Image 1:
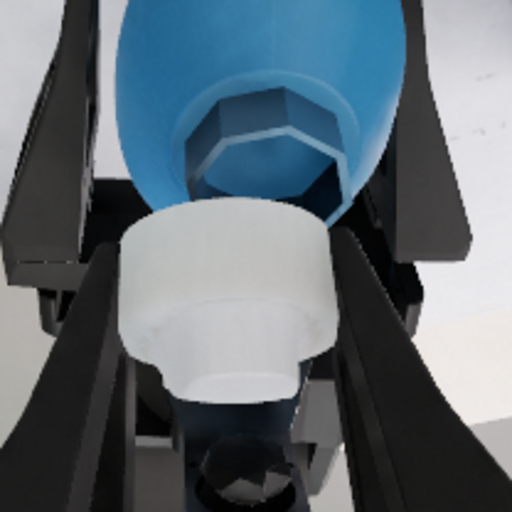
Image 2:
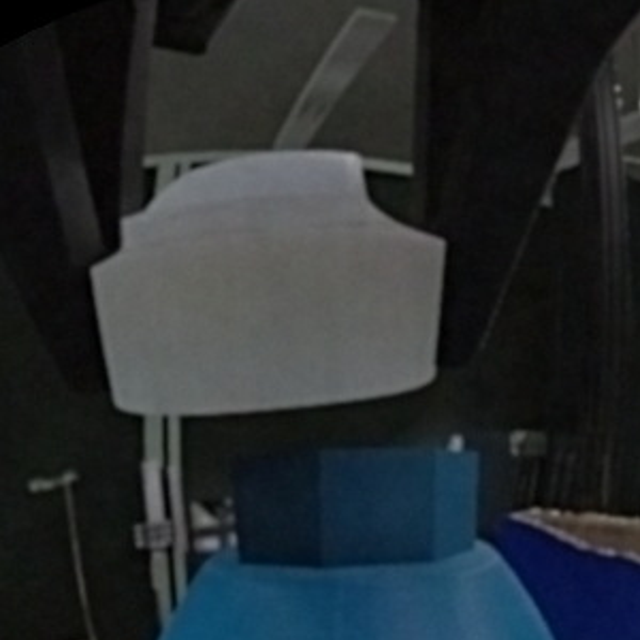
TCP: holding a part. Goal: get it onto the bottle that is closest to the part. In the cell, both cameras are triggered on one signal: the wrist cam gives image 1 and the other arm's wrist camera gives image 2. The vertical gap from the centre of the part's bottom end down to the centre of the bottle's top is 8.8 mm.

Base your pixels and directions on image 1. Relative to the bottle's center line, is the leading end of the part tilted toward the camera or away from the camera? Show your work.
Leading end at (224, 247)
20 mm back along its center line: (232, 380)
If it were straight, that would be at (230, 355)
The difference has a component of 32.5 px away from the camera
At about 4.65 px/mm, that's 32.5 / 4.65 = 7.0 mm
Its rear end leans asin(7.0 / 20) = 20° that way, so its leading end points toward the camera
Final answer: toward
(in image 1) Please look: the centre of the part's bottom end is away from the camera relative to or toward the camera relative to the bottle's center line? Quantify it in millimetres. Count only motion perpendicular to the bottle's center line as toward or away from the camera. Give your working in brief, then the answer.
Image 1: leading end at (224, 247), bottle at (269, 193)
Image 2: leading end at (273, 372), bottle at (348, 450)
Let g be the gap along the axis, d the offset away from image 1's camera, and s the offset to the right in image 1
s ≈ -7.5 mm
In image 1 it looks 7.3 mm out along the axis: 0.66 g + 0.75 d + 0.03 s = 7.3
In image 2 it looks 8.9 mm out along the axis: 1.0 g + 0.01 d = 8.9
Solving: g = 8.9 mm, d = 2.2 mm
Final answer: away, 2.2 mm
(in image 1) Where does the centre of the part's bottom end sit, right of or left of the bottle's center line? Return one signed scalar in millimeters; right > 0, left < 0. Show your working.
Leading end at (224, 247), bottle at (269, 193)
Gap along the axis ≈ 8.8 mm
Pushed straight on, it lands at (222, 207)
Its miss has a component of 47.7 px left
Scale that way ≈ 6.38 px/mm
Offset = 47.7 / 6.38 = 7.5 mm
Final answer: -7.5
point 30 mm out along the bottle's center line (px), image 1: (287, 348)
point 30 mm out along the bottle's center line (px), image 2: (347, 199)
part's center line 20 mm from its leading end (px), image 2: (268, 185)
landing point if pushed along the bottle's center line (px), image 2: (276, 454)
